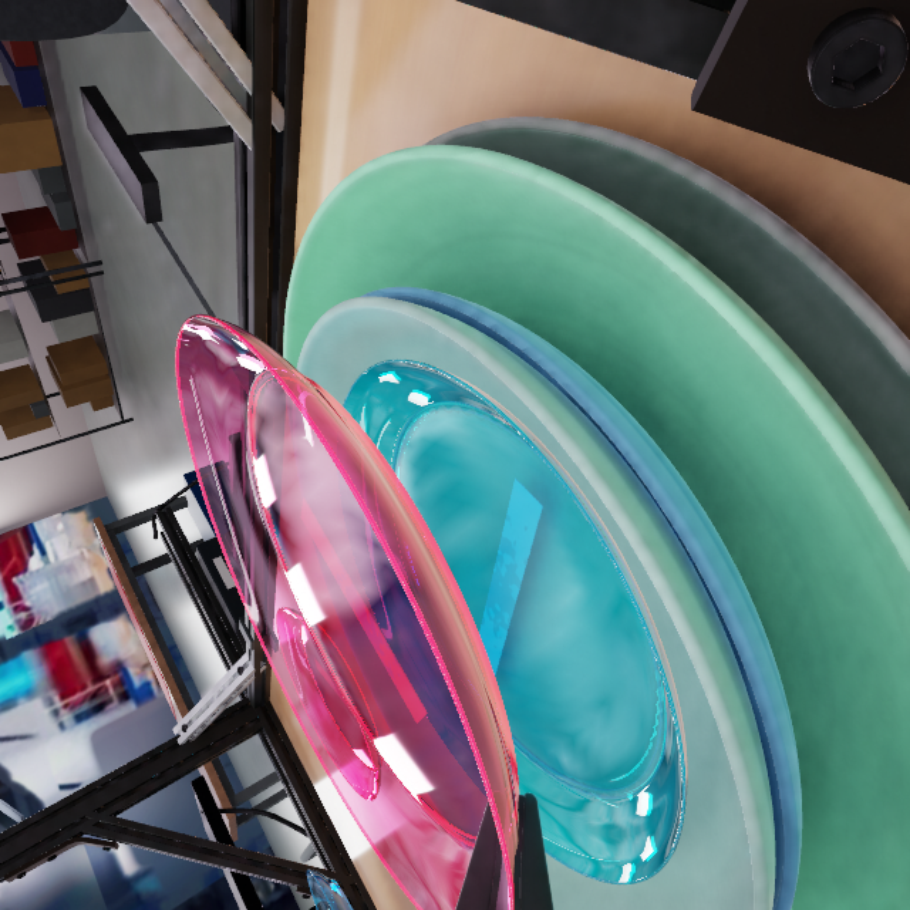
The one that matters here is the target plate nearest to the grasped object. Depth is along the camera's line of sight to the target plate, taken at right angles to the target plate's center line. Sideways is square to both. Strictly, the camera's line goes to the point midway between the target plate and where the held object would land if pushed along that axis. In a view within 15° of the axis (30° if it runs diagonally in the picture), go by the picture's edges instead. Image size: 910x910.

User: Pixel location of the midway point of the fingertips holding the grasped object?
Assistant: (516,811)

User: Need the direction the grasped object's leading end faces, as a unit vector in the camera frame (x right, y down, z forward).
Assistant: [0.81, -0.36, 0.46]

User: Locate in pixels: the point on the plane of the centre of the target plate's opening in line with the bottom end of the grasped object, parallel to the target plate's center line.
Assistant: (439,566)

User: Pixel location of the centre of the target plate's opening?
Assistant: (451,644)

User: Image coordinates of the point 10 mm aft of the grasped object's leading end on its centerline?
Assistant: (324,625)

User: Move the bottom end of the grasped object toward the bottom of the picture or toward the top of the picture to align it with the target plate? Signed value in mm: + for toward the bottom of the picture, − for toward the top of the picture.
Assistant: 20.3

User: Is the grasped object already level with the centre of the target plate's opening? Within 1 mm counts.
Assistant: no

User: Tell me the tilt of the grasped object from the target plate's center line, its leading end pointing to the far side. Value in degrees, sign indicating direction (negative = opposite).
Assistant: -1

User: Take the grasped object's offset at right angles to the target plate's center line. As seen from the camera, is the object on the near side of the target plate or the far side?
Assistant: near

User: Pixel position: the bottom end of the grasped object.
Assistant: (360,606)

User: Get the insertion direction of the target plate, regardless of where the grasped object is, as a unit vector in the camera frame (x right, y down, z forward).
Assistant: [0.81, -0.34, 0.48]

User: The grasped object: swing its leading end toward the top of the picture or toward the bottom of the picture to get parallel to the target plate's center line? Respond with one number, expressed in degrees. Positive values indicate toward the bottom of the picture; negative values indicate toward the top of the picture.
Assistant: 0

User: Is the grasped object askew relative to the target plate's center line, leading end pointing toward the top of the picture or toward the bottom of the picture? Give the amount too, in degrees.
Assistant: 0°

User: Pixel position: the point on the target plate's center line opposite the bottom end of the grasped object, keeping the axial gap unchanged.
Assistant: (378,687)
